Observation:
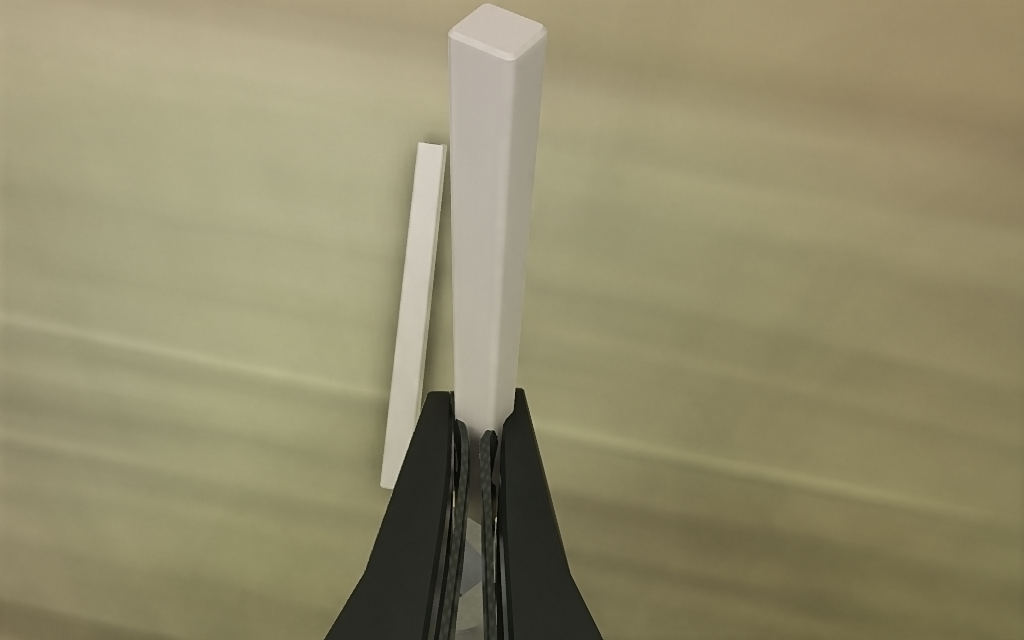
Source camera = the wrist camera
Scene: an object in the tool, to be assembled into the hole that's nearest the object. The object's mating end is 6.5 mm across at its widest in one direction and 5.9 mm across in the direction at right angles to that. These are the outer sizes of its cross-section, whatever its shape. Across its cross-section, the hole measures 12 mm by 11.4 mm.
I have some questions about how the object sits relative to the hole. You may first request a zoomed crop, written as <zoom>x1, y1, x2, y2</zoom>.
<zoom>290, 290, 640, 640</zoom>
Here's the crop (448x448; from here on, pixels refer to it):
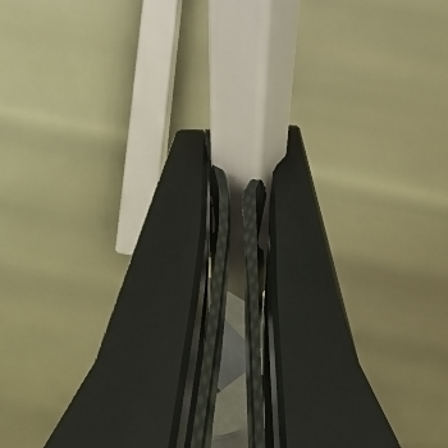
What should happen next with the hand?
Swing the object's rear end 3° to the far side, pivoting on its leading end. Twist it 16° clockwise, as seen from its rear end. Move the object 4.9 mm left and 6.2 mm to the far side. Then push it straight in.
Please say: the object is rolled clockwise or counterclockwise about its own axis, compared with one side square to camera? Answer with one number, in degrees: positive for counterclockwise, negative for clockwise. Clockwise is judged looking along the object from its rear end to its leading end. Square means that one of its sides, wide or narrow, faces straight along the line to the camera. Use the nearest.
-32
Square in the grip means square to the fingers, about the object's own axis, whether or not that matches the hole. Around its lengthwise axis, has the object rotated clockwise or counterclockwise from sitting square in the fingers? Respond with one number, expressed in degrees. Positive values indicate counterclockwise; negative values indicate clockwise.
-32
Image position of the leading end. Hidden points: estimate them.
x=244, y=278
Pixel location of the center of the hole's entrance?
x=205, y=353
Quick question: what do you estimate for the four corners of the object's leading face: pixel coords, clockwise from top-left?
x=236, y=249, x=277, y=274, x=252, y=307, x=210, y=282
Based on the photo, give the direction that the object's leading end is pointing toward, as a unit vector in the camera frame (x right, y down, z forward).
[-0.04, 0.66, 0.75]
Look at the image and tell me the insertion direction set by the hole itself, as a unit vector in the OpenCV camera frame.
[-0.05, 0.70, 0.71]
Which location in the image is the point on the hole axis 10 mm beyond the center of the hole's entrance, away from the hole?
x=205, y=315
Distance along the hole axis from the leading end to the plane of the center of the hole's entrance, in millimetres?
28.8 mm
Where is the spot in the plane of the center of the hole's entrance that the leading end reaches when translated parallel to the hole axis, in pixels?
x=238, y=392
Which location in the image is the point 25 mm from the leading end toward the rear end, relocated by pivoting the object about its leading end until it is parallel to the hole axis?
x=250, y=149
